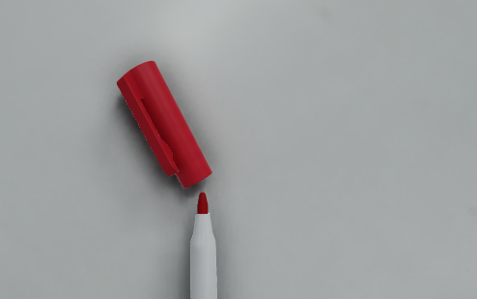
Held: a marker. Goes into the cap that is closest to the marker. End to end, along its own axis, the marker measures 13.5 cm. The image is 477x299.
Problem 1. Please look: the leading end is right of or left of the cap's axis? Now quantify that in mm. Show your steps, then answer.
Leading end at [202, 192], cap at [198, 180]
Gap along the axis ≈ 3.2 mm
Pushed straight in, it lands at [197, 182]
Its miss has a component of 1.8 px left
Scale that way ≈ 3.15 px/mm
Offset = 1.8 / 3.15 = 0.6 mm
Answer: Left, 0.6 mm

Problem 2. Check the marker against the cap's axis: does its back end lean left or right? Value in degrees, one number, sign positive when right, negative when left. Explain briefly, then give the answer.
Leading end at [202, 192]
30 mm back along its center line: [203, 286]
If it were straight, that would be at [247, 274]
The difference has a component of 44.2 px left
At about 3.14 px/mm, that's 44.2 / 3.14 = 14.1 mm
Its back end leans asin(14.1 / 30) = 28° that way, so its leading end points right
Answer: -28

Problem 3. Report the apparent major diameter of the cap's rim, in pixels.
28 px

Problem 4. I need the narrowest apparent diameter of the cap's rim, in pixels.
2 px

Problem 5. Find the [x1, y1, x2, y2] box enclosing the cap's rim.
[185, 173, 210, 187]

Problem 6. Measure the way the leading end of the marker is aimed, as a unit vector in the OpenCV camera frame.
[-0.01, -0.99, -0.10]

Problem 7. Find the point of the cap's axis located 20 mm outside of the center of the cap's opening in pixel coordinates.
[227, 233]

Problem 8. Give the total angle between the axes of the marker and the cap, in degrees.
28°
